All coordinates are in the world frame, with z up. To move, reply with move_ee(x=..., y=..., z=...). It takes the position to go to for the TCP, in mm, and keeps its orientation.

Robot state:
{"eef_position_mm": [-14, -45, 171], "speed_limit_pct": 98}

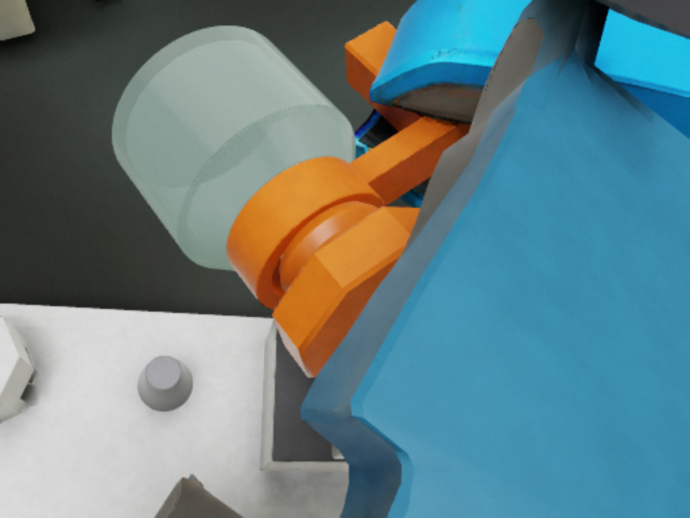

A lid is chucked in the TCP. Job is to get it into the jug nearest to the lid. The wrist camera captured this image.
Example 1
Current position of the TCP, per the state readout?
[-14, -45, 171]
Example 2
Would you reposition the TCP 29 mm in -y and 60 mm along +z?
move_ee(x=-14, y=-74, z=231)
